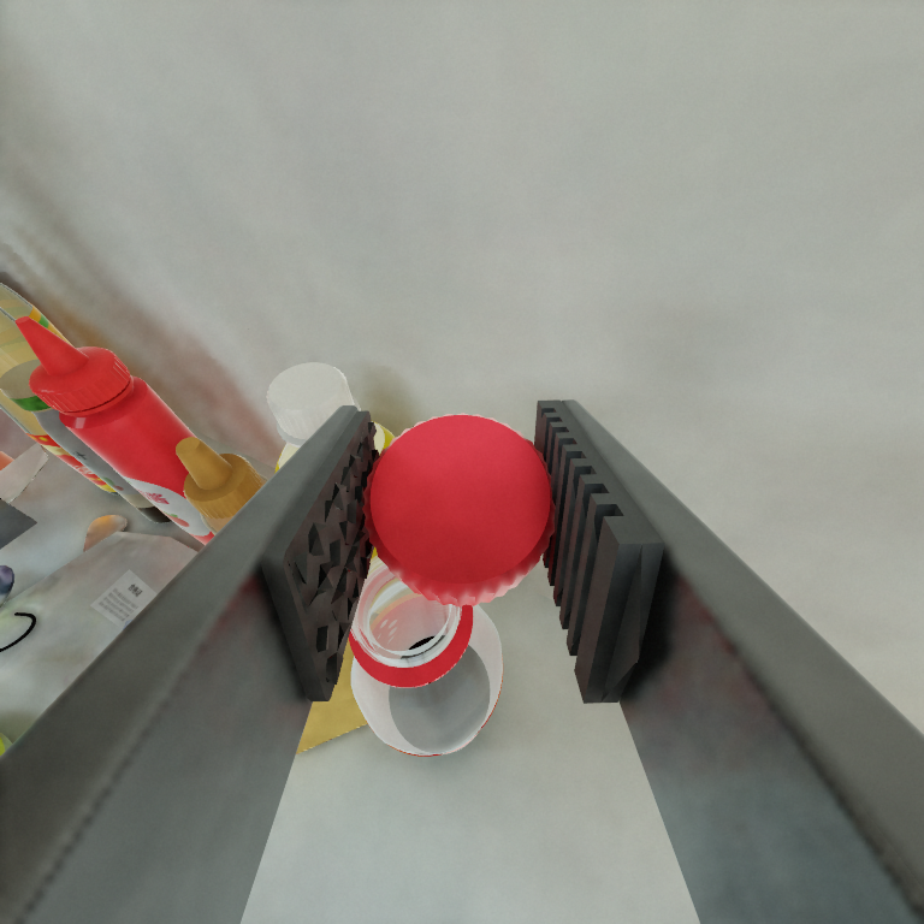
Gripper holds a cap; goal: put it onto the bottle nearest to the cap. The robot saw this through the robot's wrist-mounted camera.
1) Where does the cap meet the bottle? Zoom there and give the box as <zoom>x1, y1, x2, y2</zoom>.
<zoom>240, 350, 650, 760</zoom>
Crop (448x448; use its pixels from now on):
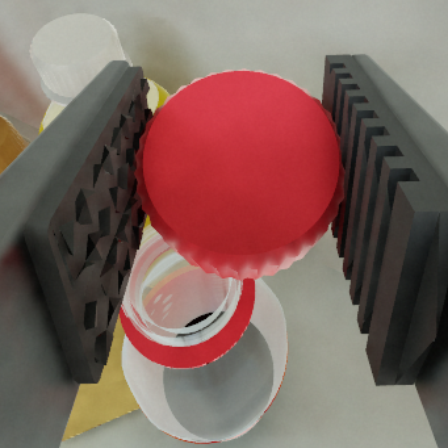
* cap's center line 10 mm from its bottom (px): (241,168)
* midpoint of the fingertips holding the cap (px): (240,122)
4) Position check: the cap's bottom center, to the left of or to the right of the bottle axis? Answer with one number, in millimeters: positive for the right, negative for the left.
14
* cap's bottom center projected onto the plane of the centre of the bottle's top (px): (242,238)
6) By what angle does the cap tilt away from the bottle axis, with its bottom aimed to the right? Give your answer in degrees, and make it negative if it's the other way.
3
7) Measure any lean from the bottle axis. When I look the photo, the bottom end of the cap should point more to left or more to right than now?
left
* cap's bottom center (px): (242,187)
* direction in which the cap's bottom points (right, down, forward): [0.01, 0.44, 0.90]
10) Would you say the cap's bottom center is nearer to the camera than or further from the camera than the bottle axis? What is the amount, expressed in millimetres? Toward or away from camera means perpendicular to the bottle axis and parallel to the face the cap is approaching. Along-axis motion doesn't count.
4 mm further
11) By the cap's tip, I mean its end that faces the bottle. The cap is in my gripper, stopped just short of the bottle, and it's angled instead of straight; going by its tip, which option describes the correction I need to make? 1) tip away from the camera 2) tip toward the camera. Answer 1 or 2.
2
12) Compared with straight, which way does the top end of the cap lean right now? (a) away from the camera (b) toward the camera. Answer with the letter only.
b
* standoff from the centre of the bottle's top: 23 mm
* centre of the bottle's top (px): (179,270)
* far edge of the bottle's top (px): (172,214)
